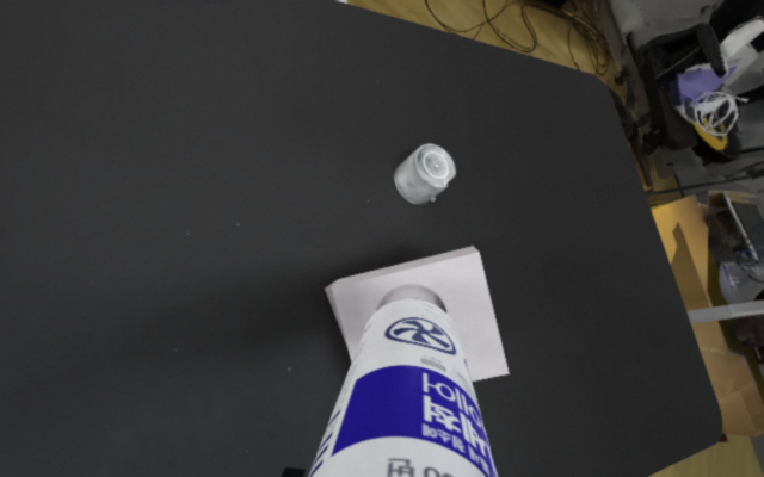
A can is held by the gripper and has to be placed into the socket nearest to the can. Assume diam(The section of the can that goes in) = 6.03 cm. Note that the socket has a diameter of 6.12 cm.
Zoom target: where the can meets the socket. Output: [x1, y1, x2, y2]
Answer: [270, 187, 560, 477]
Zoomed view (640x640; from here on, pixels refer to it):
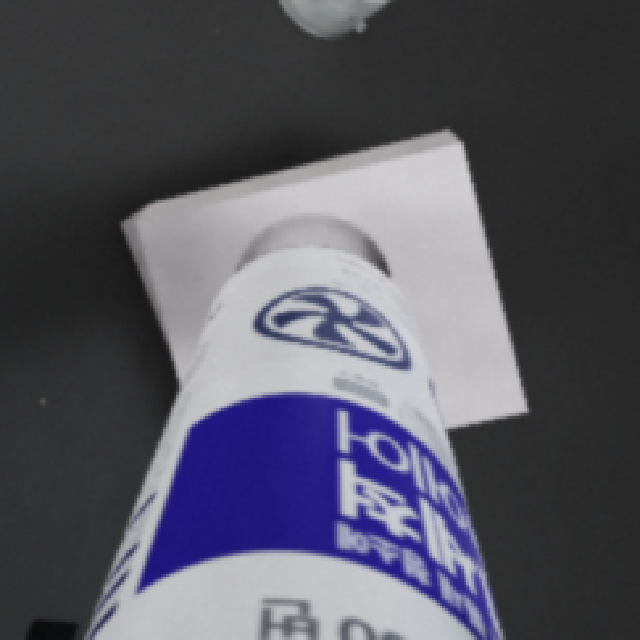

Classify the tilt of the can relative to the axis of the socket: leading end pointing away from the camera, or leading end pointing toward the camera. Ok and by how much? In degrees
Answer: 0.6° toward

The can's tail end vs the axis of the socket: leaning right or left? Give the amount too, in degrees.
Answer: 0.3° left

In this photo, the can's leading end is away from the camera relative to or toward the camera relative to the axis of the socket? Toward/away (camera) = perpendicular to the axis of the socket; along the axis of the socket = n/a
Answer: Toward

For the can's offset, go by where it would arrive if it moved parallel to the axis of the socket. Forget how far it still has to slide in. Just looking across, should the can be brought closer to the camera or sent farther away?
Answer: farther away

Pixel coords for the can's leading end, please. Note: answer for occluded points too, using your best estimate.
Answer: (311,343)

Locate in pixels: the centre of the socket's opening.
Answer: (312,290)

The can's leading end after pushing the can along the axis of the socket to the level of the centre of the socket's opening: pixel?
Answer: (314,255)
